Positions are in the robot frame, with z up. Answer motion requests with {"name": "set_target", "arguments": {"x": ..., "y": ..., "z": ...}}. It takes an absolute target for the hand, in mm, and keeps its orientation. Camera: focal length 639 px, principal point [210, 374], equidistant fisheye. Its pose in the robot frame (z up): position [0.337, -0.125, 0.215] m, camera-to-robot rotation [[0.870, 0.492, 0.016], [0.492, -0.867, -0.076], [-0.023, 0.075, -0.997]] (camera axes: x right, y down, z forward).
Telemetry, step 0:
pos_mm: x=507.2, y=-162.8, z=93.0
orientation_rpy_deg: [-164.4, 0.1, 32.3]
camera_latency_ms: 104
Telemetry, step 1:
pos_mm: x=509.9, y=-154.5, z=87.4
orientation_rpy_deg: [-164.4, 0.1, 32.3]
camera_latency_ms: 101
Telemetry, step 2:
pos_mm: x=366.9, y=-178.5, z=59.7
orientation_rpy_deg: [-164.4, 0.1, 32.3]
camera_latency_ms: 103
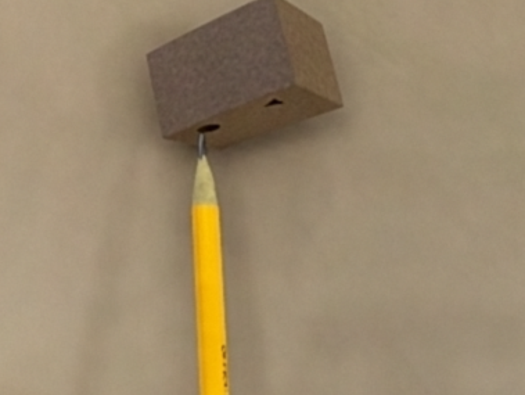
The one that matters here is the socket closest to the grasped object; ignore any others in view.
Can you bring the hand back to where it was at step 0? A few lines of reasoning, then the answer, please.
Now at x=366.9, y=-178.5, z=59.7
Move by x=140.3, y=15.7, z=33.3
x: 366.9 + 140.3 = 507.2
y: -178.5 + 15.7 = -162.8
z: 59.7 + 33.3 = 93.0
Final answer: {"name": "set_target", "arguments": {"x": 507.2, "y": -162.8, "z": 93.0}}
